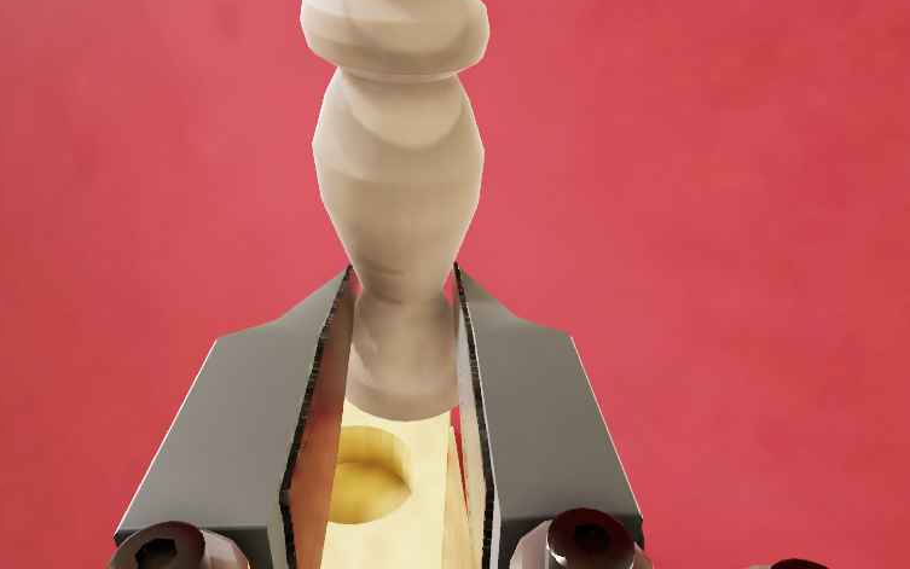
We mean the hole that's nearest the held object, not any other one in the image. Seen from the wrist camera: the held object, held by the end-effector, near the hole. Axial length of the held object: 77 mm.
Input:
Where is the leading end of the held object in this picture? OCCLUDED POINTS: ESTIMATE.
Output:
(404, 381)
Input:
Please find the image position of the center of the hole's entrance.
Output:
(354, 471)
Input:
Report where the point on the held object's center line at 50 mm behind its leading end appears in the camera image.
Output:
(415, 107)
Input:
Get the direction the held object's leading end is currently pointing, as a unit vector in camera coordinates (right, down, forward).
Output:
[-0.08, 0.80, 0.60]
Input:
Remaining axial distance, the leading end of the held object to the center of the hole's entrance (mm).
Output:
30 mm
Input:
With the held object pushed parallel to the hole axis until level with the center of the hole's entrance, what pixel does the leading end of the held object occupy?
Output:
(401, 483)
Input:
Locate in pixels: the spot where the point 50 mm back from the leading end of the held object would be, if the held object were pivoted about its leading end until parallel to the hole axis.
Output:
(412, 108)
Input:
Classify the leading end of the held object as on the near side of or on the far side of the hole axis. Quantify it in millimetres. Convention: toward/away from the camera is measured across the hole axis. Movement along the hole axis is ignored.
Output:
near side, 4 mm
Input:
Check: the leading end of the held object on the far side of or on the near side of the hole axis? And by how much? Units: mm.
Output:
near side, 4 mm
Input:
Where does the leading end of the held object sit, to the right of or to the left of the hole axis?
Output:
right
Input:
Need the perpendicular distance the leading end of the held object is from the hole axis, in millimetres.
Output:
10 mm
